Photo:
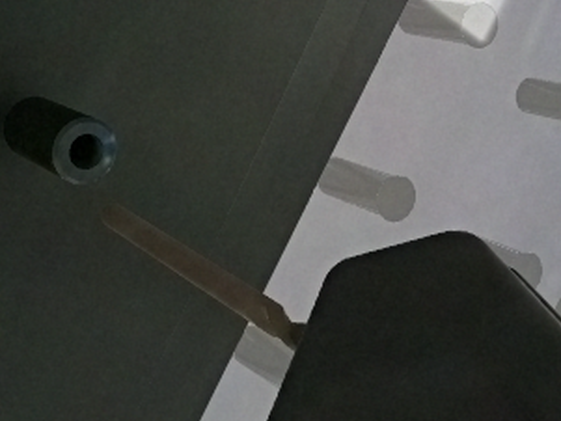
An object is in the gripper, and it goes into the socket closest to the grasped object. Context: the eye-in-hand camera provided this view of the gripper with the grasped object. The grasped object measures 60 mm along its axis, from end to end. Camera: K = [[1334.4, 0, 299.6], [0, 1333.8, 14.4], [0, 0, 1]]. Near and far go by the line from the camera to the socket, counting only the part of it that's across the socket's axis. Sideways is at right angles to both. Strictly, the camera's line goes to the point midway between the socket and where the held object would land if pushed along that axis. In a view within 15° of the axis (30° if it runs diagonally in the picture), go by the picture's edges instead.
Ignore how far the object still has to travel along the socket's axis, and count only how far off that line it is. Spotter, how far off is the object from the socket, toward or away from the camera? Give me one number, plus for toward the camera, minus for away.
-4.5 mm

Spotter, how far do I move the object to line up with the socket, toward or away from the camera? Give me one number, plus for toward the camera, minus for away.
+4.5 mm

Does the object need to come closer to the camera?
Yes.

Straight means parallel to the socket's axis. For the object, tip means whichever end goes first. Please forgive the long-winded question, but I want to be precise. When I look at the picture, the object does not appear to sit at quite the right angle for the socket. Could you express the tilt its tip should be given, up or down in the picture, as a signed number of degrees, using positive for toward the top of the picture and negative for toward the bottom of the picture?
-2°

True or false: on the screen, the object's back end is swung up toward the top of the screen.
False

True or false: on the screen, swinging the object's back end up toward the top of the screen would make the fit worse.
False

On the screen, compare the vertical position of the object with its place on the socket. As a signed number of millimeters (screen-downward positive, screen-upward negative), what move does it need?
-4.1 mm

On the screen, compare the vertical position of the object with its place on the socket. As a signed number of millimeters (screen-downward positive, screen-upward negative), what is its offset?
+4.1 mm
